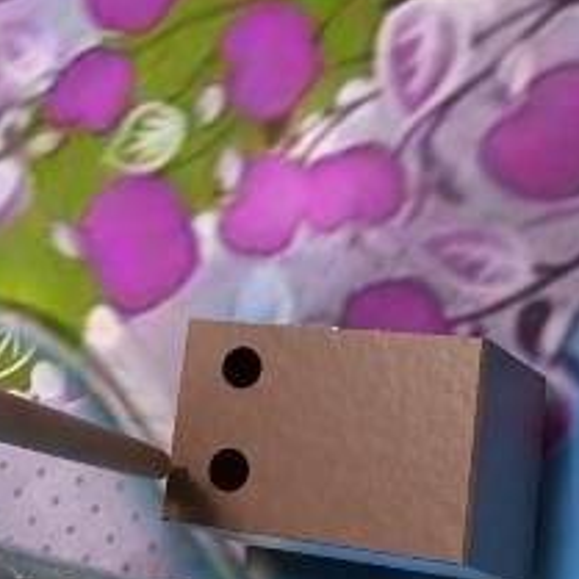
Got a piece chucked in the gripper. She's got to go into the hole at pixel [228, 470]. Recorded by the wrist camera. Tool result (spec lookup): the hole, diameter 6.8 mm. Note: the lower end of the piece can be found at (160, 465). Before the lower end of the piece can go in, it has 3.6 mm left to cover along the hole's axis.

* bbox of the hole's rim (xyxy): [208, 447, 249, 492]
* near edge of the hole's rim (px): (248, 476)
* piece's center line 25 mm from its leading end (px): (109, 450)
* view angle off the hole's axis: 26.6°
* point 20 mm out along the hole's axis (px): (169, 448)
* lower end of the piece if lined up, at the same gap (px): (218, 466)
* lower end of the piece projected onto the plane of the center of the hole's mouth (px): (170, 469)
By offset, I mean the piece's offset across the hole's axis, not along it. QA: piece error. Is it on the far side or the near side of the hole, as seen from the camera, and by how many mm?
Far side, 9 mm
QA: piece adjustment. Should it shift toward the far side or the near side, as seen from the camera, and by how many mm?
Near side, 9 mm
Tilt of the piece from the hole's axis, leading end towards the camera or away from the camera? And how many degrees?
11.3° away
